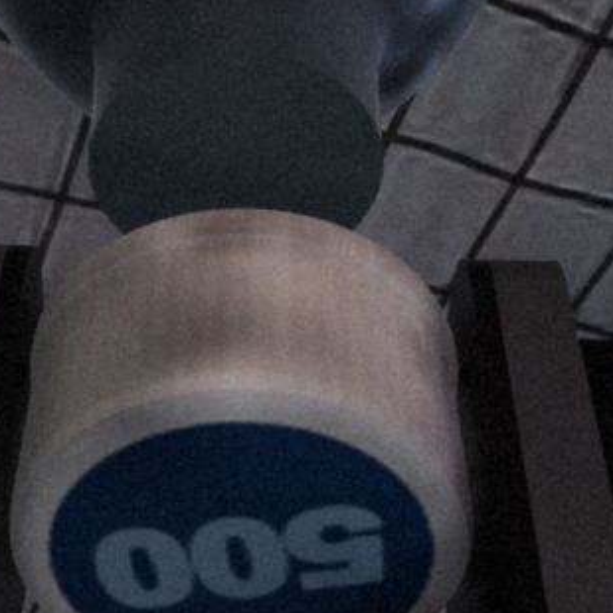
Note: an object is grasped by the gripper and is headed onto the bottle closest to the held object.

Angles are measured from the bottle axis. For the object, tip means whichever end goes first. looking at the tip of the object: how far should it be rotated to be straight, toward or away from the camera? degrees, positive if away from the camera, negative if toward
-6.1°

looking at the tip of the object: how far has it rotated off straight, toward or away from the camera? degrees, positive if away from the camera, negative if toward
+6.1°

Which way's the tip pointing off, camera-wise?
Away from the camera.
